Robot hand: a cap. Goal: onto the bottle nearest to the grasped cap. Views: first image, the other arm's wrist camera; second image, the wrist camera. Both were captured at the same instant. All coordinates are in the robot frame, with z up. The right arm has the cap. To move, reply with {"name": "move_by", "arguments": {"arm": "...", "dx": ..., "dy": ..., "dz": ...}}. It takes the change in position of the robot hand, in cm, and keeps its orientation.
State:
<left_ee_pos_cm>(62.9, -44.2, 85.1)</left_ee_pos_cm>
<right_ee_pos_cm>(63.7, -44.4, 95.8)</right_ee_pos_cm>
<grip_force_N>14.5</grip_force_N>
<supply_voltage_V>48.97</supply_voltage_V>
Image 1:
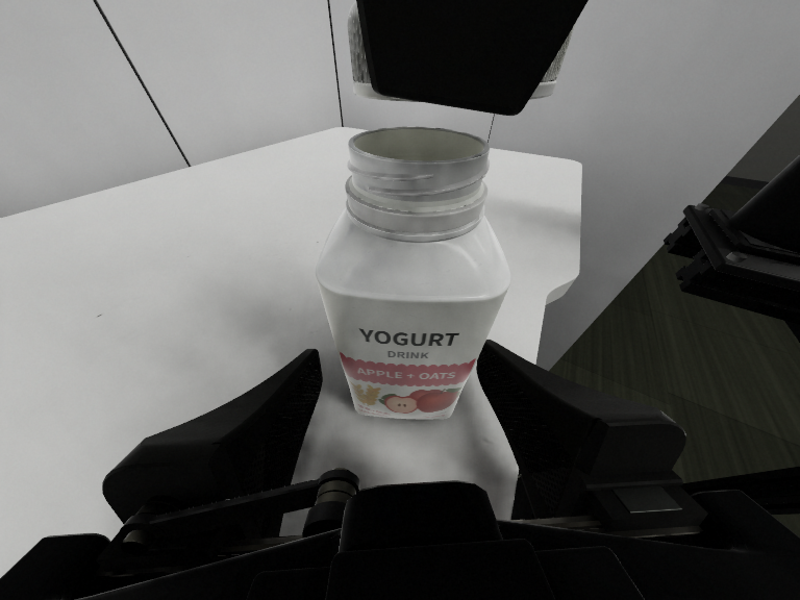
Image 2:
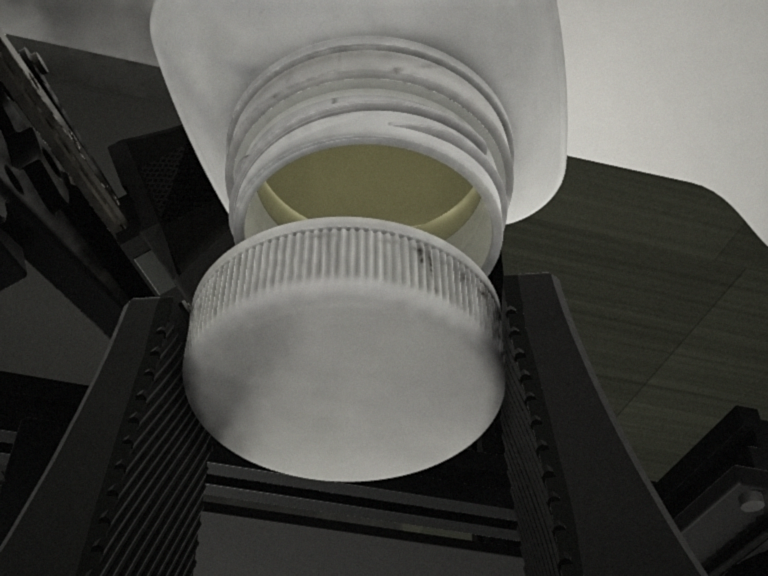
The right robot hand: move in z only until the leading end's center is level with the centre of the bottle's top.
{"name": "move_by", "arguments": {"arm": "right", "dx": 0.0, "dy": 0.0, "dz": -1.0}}
